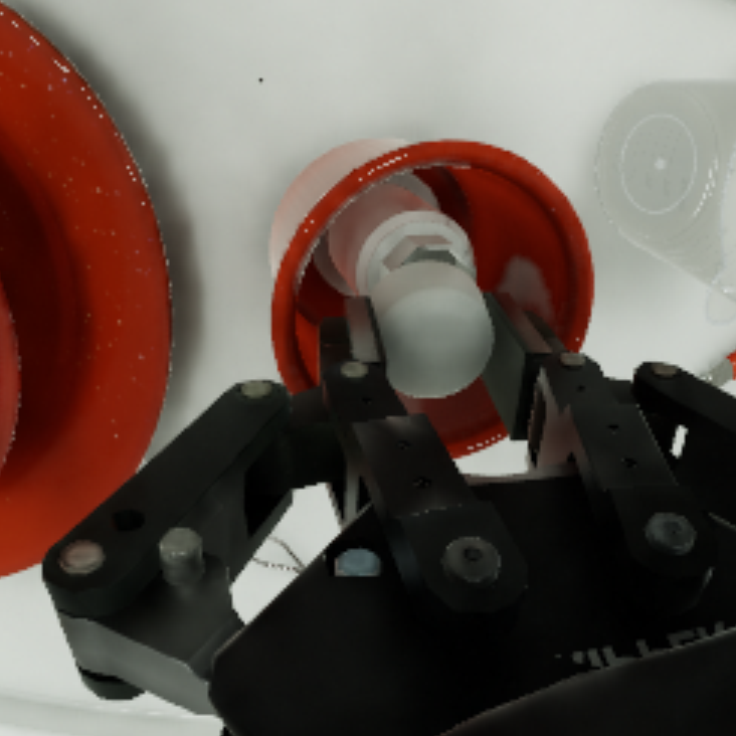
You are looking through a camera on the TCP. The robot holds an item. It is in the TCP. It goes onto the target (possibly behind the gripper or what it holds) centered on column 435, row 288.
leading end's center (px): (423, 319)
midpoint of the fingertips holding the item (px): (422, 329)
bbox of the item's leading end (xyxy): [361, 260, 484, 373]
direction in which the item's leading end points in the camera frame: [0.01, -0.37, 0.93]
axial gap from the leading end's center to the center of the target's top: 14.1 mm
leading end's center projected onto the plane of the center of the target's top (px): (408, 301)

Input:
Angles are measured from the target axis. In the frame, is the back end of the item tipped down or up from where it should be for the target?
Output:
down

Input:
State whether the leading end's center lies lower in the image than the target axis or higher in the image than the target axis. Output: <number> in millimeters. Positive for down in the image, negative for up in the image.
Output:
3.3

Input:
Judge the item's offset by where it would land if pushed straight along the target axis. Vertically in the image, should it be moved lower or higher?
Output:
Higher

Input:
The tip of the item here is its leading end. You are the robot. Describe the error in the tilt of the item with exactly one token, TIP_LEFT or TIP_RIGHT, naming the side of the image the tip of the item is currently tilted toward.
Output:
TIP_RIGHT
